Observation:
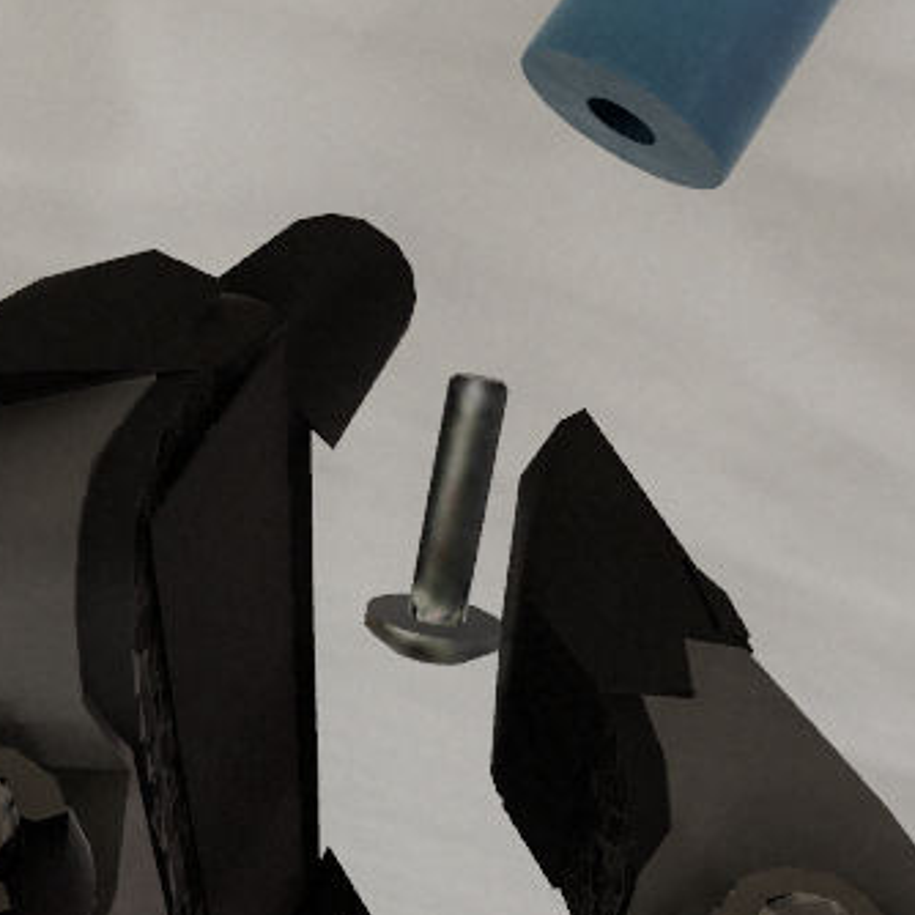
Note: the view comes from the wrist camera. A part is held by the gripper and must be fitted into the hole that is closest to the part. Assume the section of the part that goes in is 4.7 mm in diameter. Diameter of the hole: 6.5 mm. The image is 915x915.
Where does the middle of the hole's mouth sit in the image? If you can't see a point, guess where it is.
(621, 121)

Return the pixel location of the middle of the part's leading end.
(480, 377)

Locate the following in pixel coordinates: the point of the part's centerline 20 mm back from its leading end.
(435, 617)

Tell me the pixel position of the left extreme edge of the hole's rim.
(587, 99)

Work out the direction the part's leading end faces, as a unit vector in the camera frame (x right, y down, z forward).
[0.19, -0.95, -0.24]

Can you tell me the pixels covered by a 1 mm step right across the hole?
12.4

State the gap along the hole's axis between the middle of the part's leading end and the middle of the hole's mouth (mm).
23.8 mm

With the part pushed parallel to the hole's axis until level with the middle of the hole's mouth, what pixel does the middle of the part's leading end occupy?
(636, 133)

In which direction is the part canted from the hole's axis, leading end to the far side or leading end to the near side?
near side

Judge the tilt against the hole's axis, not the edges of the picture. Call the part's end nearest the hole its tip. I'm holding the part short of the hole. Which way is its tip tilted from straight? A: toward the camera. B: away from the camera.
A

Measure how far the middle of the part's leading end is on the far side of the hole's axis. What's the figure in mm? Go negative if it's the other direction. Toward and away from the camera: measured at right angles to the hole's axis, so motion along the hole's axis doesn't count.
0.7

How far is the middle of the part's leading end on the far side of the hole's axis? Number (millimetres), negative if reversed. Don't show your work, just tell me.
0.7

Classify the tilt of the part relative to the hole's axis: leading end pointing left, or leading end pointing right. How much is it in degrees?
left, 21.6 deg

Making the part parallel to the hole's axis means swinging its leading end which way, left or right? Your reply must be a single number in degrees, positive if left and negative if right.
-21.6

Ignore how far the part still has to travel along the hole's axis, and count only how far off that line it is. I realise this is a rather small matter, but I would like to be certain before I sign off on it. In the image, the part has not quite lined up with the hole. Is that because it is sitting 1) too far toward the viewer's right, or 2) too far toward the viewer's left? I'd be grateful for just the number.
1
